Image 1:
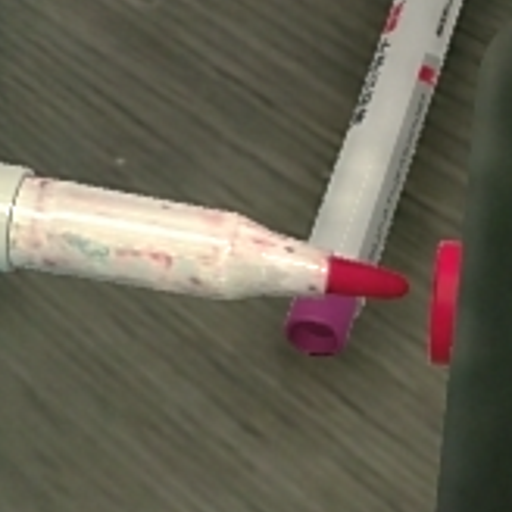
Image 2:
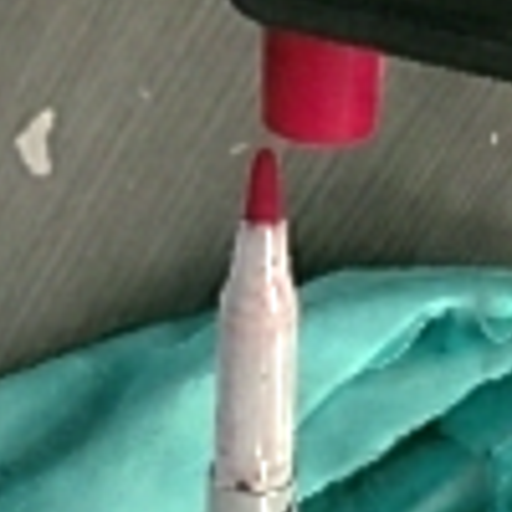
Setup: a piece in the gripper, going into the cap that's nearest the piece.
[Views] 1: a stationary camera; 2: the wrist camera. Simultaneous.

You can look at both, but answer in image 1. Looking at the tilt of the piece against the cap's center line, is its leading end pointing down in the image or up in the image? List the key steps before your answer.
Leading end at (408, 288)
30 mm back along its center line: (84, 231)
If it were straight, that would be at (82, 260)
The difference has a component of 29.6 px up in the image
At about 10.59 px/mm, that's 29.6 / 10.59 = 2.8 mm
Its tail end leans asin(2.8 / 30) = 5° that way, so its leading end points down in the image
Answer: down
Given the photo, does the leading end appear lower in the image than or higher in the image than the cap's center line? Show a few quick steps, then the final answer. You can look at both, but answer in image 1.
Leading end at (408, 288), cap at (434, 303)
Gap along the axis ≈ 2.6 mm
Pushed straight in, it lands at (438, 291)
Its miss has a component of 12.3 px up in the image
Scale that way ≈ 11.41 px/mm
Offset = 12.3 / 11.41 = 1.1 mm
Answer: higher
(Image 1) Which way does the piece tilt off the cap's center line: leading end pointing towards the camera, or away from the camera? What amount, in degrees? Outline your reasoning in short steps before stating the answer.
Leading end at (408, 288)
30 mm back along its center line: (84, 231)
If it were straight, that would be at (82, 260)
The difference has a component of 2.0 px towards the camera
At about 2.47 px/mm, that's 2.0 / 2.47 = 0.8 mm
Its tail end leans asin(0.8 / 30) = 2° that way, so its leading end points away from the camera
Answer: 2° away
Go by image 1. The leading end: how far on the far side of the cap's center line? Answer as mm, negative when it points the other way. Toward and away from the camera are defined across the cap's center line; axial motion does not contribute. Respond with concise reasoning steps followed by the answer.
Image 1: leading end at (408, 288), cap at (434, 303)
Image 2: leading end at (265, 147), cap at (317, 125)
Let g be the gap along the axis, d the offset away from image 1's camera, and s the offset downward in image 1
s ≈ -1.1 mm
In image 1 it looks 2.4 mm out along the axis: 1.0 g - 0.04 d = 2.4
In image 2 it looks -4.9 mm across the axis (right is positive): -0.96 d + 0.28 s = -4.9
Solving: g = 2.6 mm, d = 4.8 mm
Answer: 4.8
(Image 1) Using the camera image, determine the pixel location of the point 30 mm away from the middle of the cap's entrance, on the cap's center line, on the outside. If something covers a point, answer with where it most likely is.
(96, 273)
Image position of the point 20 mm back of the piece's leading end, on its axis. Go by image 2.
(257, 338)
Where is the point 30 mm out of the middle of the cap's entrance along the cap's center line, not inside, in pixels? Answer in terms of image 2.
(301, 393)
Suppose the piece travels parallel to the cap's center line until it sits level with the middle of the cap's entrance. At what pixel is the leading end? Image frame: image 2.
(266, 121)
